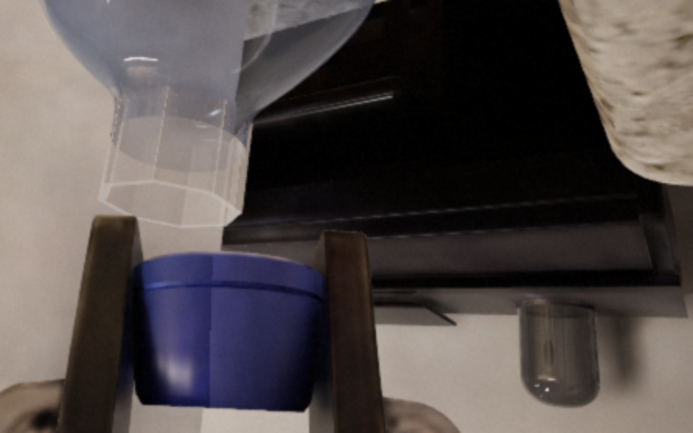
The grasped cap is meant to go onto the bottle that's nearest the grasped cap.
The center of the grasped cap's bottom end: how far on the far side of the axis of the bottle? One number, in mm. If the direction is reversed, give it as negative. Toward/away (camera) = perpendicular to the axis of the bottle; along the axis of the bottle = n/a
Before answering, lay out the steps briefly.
Leading end at (227, 271), bottle at (169, 206)
Gap along the axis ≈ 11.0 mm
Pushed straight on, it lands at (235, 209)
Its miss has a component of 6.0 px towards the camera
Scale that way ≈ 1.71 px/mm
Offset = 6.0 / 1.71 = 3.5 mm
=> -3.5

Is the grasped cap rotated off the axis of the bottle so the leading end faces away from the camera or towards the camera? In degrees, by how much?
0 deg

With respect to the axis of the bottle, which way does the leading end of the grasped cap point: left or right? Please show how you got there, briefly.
Leading end at (227, 271)
20 mm back along its center line: (222, 398)
If it were straight, that would be at (212, 397)
The difference has a component of 10.7 px right
At about 6.4 px/mm, that's 10.7 / 6.4 = 1.7 mm
Its back end leans asin(1.7 / 20) = 5° that way, so its leading end points left
=> left

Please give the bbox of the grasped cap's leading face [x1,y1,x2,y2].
[133, 248, 322, 289]

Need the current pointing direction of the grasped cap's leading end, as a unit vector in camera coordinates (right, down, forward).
[0.05, -0.94, 0.34]

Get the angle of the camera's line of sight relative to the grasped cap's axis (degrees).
78 deg

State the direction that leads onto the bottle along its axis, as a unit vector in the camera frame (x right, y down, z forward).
[0.13, -0.93, 0.35]

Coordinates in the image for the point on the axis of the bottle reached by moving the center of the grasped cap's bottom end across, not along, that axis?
(159, 266)
